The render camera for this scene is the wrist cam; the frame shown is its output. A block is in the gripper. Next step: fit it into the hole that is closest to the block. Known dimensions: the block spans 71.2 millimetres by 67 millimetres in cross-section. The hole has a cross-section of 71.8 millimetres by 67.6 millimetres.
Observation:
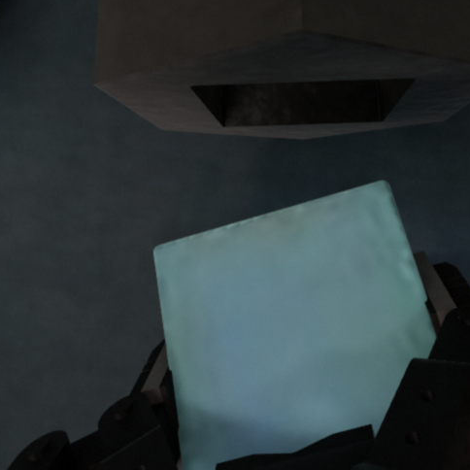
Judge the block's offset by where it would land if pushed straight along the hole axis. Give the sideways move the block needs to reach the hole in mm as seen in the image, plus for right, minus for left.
+6.9 mm

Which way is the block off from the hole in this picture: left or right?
left

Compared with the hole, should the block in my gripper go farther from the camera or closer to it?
It should go farther from the camera.

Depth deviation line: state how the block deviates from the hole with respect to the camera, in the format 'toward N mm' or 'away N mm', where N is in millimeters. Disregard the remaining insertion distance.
toward 4.8 mm

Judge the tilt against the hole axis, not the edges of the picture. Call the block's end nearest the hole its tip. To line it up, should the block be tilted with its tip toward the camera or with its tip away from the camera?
Tilt it 9° with its tip toward the camera.

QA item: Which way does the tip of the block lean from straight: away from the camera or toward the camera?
The tip leans 9° away from the camera.

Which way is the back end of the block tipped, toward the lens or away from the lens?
Toward the lens

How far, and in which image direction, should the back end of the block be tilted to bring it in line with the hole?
13° to the left

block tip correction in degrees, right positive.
13
